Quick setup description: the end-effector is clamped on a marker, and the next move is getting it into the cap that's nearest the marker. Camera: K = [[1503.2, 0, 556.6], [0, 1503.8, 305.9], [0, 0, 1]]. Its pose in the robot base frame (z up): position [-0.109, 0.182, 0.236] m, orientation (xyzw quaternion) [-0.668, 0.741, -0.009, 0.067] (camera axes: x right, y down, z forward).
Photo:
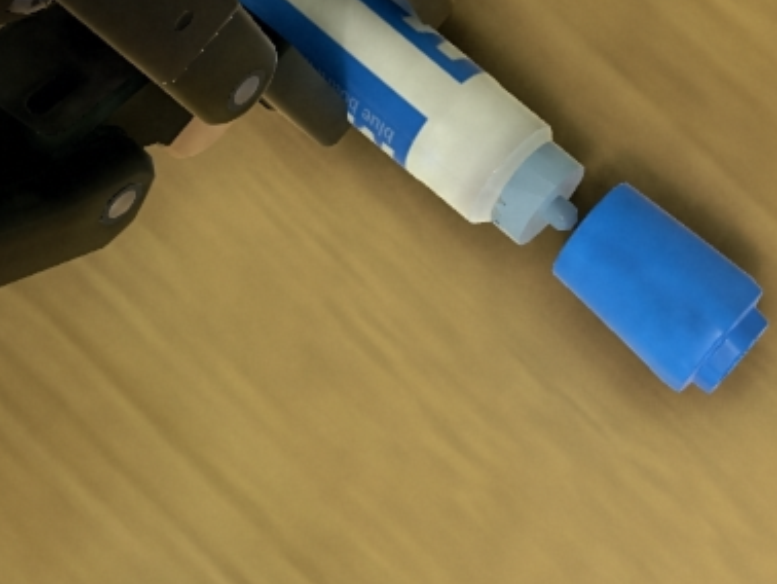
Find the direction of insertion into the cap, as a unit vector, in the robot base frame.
[-0.72, -0.69, 0.00]

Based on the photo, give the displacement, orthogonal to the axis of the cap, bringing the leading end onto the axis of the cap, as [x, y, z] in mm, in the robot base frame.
[0.8, -0.8, -1.1]

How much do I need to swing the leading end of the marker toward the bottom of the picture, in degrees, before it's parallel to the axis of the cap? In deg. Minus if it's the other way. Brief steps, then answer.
Leading end at (574, 225)
30 mm back along its center line: (410, 87)
If it were straight, that would be at (409, 87)
The difference has a component of 0.4 px toward the top of the picture
At about 7.25 px/mm, that's 0.4 / 7.25 = 0.1 mm
Its tail end leans asin(0.1 / 30) = 0° that way
=> 0
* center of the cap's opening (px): (588, 227)
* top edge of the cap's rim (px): (622, 187)
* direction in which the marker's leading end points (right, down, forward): [0.75, 0.64, -0.14]
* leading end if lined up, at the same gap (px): (580, 220)
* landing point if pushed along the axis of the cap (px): (583, 232)
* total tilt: 0°
